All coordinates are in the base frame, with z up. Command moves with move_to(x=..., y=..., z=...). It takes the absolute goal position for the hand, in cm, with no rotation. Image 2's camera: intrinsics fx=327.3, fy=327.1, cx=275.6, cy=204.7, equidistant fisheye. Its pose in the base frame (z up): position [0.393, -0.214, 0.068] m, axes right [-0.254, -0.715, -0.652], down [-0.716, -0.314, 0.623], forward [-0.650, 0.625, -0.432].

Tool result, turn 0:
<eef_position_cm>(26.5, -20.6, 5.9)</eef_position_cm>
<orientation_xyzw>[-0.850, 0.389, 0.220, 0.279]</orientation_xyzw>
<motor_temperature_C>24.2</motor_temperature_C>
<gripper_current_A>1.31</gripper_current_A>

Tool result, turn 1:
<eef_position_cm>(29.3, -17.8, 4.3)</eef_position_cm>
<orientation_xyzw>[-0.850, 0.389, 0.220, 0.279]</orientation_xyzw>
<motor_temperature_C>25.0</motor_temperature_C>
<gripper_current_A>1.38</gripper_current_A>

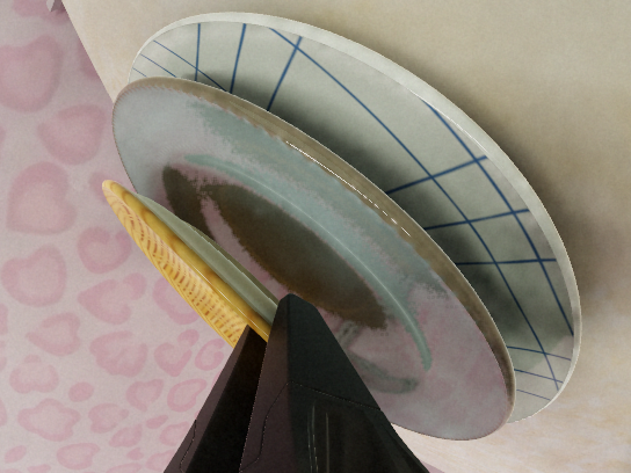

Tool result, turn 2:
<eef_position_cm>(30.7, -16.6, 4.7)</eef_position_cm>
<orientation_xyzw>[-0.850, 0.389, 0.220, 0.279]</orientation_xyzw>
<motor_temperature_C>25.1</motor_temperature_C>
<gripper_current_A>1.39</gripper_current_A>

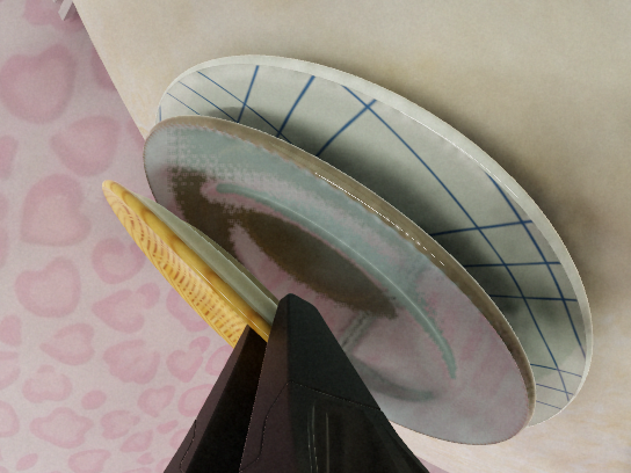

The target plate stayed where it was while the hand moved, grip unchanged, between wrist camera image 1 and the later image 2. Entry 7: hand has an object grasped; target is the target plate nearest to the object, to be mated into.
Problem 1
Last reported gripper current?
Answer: 1.39 A
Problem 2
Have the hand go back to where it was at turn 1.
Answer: move_to(x=29.3, y=-17.8, z=4.3)
